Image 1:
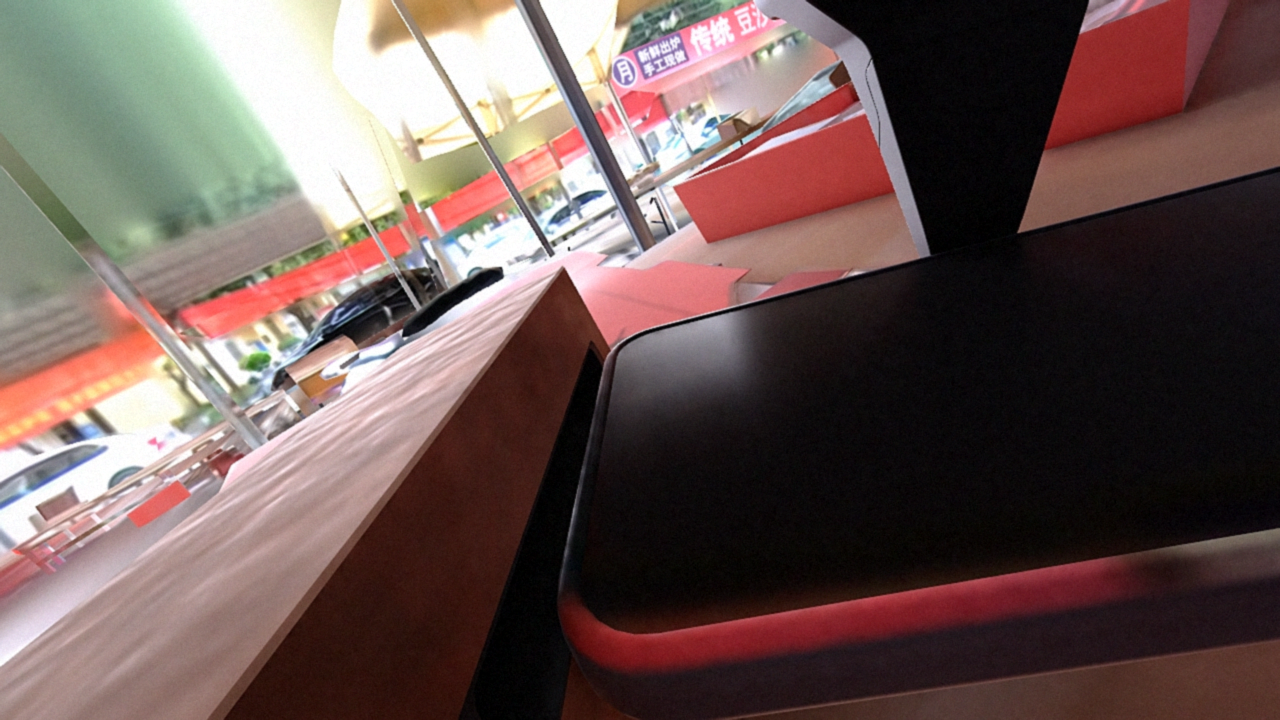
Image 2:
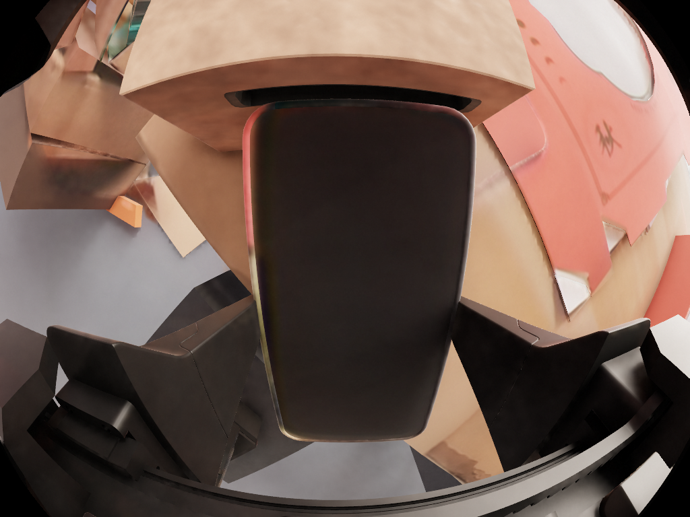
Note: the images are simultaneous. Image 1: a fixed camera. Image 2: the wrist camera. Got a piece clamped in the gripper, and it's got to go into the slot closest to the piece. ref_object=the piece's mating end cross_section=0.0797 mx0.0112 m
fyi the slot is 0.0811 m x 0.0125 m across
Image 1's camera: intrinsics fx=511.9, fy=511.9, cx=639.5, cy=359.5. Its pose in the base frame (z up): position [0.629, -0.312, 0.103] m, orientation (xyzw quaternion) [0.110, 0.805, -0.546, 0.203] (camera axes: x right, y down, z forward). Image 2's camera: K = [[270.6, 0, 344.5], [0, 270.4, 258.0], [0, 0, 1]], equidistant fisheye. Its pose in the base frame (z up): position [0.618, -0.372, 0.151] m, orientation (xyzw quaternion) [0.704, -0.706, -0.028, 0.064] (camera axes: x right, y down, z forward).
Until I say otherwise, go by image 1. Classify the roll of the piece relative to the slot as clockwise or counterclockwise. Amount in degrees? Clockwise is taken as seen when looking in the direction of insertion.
Counterclockwise, 2°

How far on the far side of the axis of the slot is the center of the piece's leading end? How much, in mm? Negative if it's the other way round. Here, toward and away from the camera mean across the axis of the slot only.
1.7

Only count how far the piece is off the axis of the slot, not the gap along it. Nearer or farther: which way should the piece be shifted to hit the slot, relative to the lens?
Nearer

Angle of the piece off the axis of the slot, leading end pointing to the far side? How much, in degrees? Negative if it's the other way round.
-5

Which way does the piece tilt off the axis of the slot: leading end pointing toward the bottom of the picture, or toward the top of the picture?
Up

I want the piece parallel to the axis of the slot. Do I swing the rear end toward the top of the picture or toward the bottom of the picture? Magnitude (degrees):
Up, 9°
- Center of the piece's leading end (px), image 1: (594, 459)
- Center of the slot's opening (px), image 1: (577, 472)
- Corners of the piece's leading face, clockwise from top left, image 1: (603, 348), (617, 389), (575, 687), (541, 621)
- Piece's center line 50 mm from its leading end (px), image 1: (914, 388)
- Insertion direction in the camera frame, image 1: [-0.89, 0.40, 0.21]
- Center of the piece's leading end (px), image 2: (361, 101)
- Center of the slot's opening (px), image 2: (355, 93)
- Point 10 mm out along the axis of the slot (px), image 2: (355, 119)
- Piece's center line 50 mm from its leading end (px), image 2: (359, 244)
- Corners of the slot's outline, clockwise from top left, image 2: (232, 92), (474, 99), (459, 111), (243, 106)
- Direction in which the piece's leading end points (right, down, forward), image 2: [0.01, -0.95, -0.31]
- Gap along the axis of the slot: 2.7 mm
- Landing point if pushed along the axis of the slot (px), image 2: (361, 94)
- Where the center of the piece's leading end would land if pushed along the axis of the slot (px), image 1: (579, 465)
